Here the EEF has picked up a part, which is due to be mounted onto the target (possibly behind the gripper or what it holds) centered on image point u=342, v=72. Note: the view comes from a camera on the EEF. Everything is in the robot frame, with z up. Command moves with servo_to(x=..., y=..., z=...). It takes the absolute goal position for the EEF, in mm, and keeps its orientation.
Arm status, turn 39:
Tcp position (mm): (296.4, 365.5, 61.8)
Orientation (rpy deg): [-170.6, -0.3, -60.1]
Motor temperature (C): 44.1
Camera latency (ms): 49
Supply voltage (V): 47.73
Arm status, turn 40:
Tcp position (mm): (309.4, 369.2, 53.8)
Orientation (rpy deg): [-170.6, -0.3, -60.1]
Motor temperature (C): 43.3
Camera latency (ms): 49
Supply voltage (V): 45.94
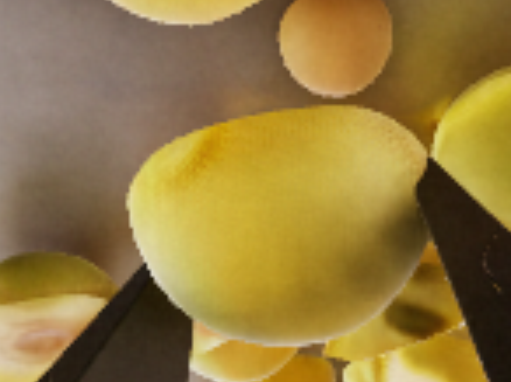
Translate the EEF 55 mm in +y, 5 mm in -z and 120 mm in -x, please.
servo_to(x=189.4, y=424.2, z=48.8)
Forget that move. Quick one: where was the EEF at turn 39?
(296.4, 365.5, 61.8)
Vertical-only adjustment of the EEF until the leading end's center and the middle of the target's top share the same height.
servo_to(x=309.4, y=369.2, z=16.4)
